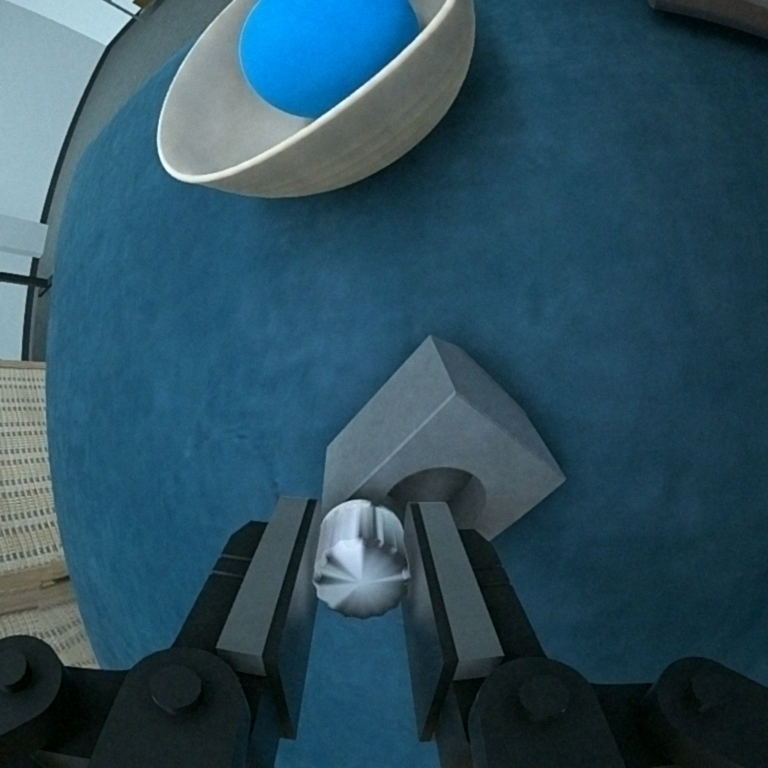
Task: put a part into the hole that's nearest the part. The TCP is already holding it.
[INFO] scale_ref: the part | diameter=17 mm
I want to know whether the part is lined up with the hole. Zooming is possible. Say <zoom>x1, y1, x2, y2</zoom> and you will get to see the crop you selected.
<zoom>180, 398, 550, 768</zoom>
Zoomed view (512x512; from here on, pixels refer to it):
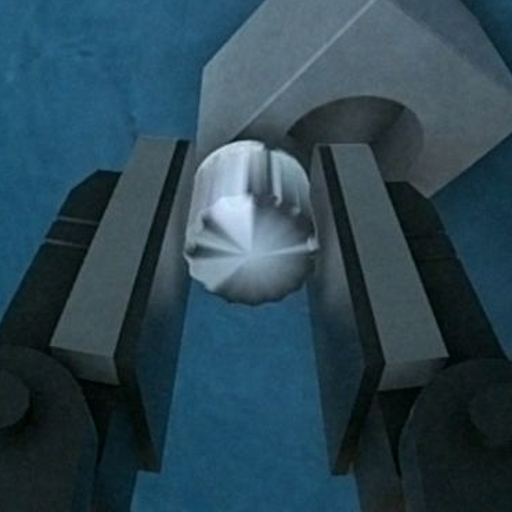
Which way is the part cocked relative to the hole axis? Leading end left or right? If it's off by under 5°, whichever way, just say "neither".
neither
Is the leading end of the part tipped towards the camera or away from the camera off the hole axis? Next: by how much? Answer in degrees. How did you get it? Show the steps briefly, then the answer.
If it were straight, the part would be seen about 51° from end-on
It's seen about 23° from end-on
Its rear end leans 51 - 23 = 28° towards the camera, so its leading end points away from the camera
So: away, 28°
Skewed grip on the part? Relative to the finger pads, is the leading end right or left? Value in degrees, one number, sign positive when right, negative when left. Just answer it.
-1
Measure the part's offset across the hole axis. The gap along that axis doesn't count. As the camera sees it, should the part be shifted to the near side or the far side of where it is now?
the near side
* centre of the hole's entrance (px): (352, 151)
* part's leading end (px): (251, 195)
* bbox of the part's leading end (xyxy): [192, 140, 309, 246]
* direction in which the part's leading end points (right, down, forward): [-0.06, 0.00, 1.00]
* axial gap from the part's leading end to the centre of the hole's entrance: 5.6 mm
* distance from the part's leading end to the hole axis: 15.6 mm
